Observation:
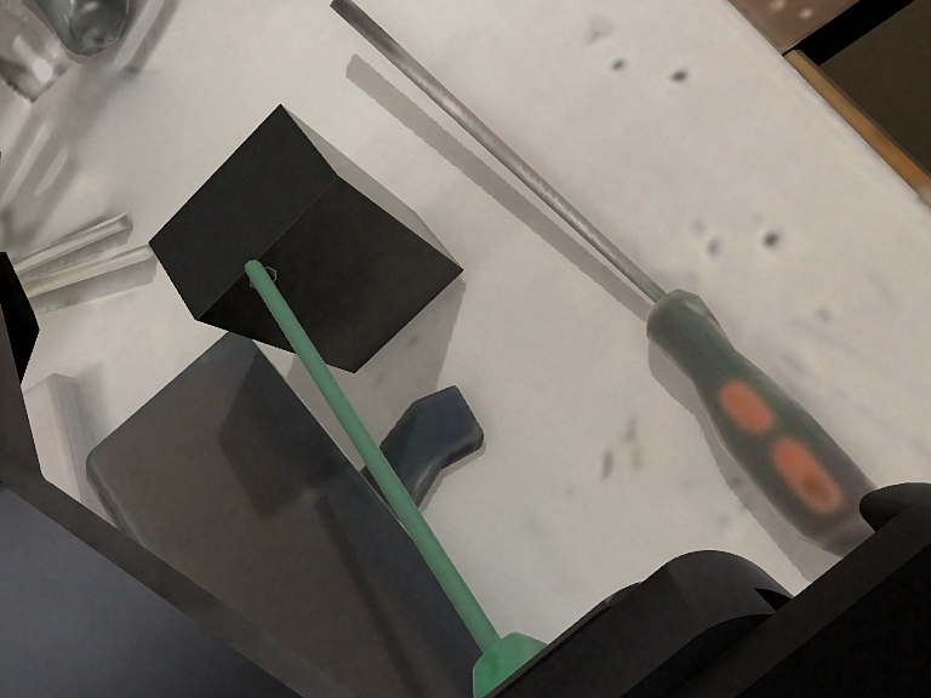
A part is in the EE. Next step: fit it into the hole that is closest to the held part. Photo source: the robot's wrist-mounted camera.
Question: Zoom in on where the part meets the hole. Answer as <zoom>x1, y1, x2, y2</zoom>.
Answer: <zoom>200, 210, 350, 360</zoom>
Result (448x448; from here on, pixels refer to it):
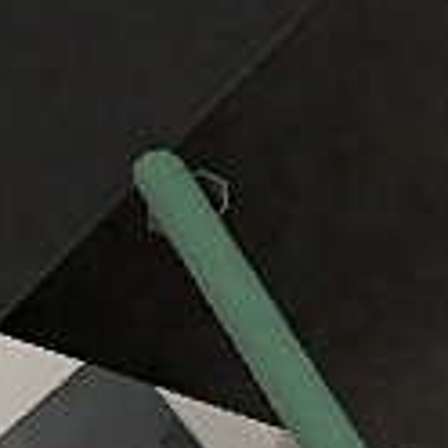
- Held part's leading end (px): [158, 170]
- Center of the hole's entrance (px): [189, 205]
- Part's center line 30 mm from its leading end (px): [285, 373]
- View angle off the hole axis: 53 degrees
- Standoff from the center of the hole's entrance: 2 mm
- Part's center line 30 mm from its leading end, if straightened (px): [314, 401]
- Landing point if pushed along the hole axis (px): [147, 154]
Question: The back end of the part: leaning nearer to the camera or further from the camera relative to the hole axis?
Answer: Nearer
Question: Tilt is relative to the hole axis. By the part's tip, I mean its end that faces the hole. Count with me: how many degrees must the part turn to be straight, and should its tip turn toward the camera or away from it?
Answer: 11 degrees, toward the camera.
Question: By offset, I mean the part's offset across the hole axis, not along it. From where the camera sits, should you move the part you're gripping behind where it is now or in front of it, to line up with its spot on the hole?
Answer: Behind
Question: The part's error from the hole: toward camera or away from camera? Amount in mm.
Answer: Toward camera, 10 mm.
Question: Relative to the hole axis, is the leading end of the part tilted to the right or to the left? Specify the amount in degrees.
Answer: Right, 1 degree
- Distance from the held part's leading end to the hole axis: 10 mm
